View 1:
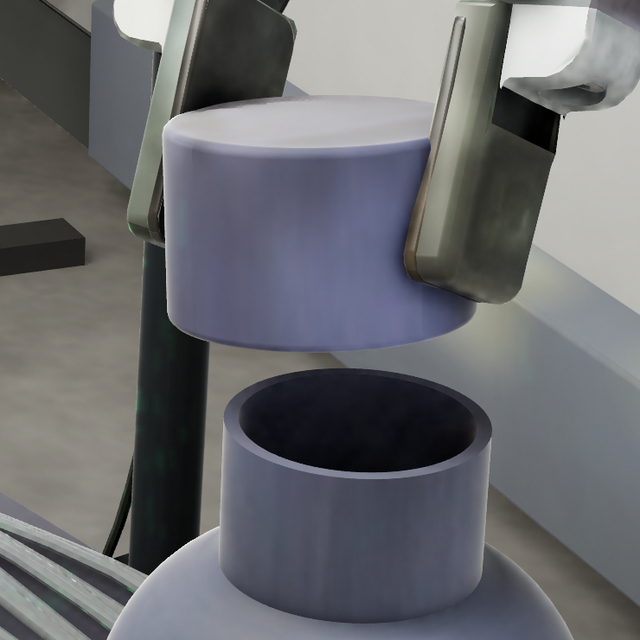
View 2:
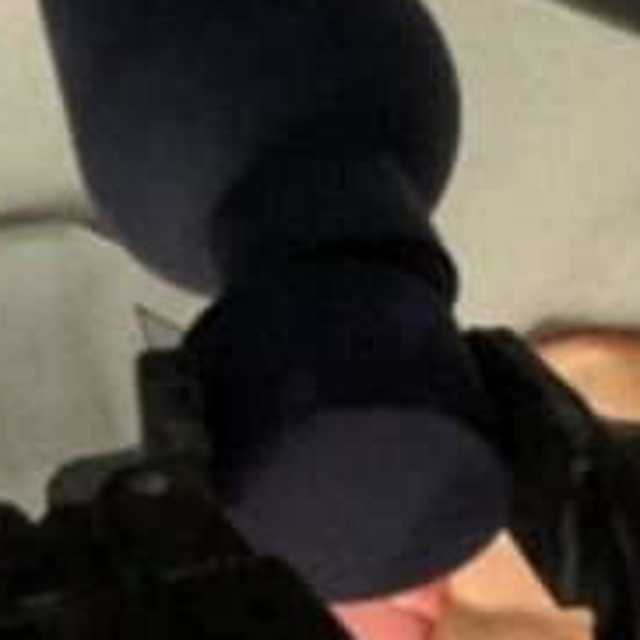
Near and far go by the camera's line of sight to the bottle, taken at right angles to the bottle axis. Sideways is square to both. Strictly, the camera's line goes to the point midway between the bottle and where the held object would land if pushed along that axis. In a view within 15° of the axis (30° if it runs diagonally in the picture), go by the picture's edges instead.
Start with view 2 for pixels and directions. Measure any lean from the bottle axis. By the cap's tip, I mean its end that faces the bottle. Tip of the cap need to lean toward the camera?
Yes

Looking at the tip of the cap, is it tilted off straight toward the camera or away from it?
Away

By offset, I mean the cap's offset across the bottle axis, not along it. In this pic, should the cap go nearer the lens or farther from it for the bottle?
Farther

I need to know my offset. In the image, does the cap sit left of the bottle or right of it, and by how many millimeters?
Left of it, 7.4 mm

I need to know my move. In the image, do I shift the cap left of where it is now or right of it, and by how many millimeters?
Right of it, 7.4 mm

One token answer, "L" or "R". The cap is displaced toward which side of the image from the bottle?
L

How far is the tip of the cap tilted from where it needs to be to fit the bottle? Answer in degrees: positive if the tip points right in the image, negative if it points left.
+5°

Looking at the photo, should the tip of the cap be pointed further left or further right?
It should be pointed further left.
